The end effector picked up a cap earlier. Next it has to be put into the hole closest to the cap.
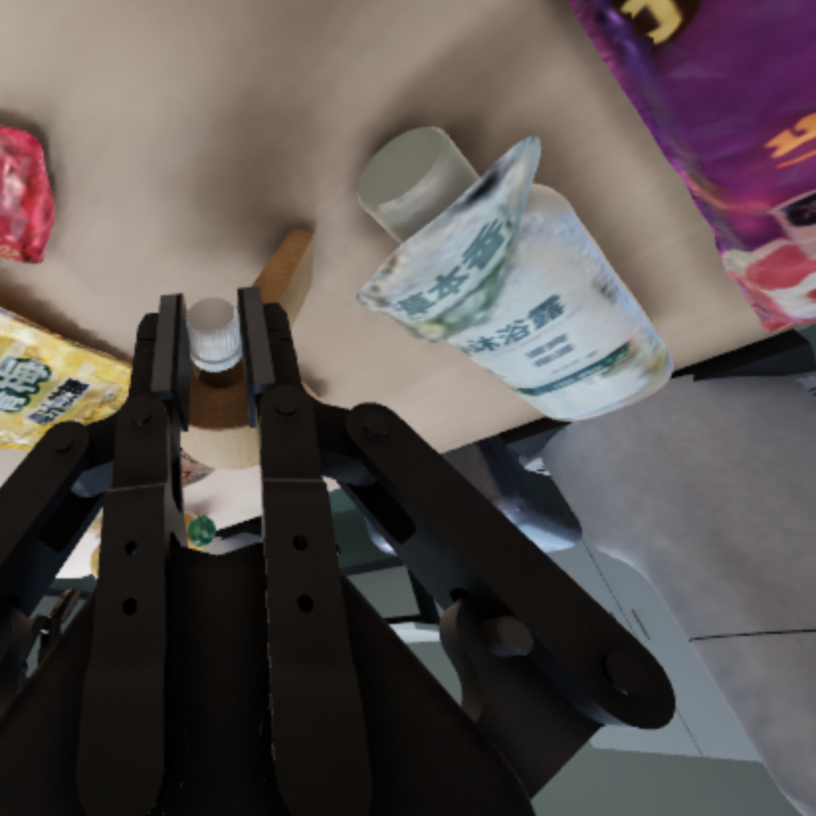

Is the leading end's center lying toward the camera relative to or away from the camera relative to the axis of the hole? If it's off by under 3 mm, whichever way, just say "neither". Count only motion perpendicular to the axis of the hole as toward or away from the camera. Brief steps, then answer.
Leading end at (216, 351), hole at (221, 363)
Gap along the axis ≈ 15.3 mm
Pushed straight in, it lands at (222, 377)
Its miss has a component of 13.8 px toward the camera
Scale that way ≈ 2.21 px/mm
Offset = 13.8 / 2.21 = 6.2 mm
=> Toward

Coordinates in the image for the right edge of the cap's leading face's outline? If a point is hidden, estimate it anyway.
(243, 346)

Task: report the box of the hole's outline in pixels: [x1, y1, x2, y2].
[193, 340, 251, 388]

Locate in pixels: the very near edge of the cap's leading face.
(221, 372)

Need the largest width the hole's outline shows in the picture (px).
59

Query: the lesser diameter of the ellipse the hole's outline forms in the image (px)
48

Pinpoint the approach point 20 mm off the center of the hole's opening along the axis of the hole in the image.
(213, 328)

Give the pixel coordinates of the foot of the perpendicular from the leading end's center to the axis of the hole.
(215, 337)

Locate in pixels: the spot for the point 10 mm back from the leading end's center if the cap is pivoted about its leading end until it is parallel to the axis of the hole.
(212, 332)

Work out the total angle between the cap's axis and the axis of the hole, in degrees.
4
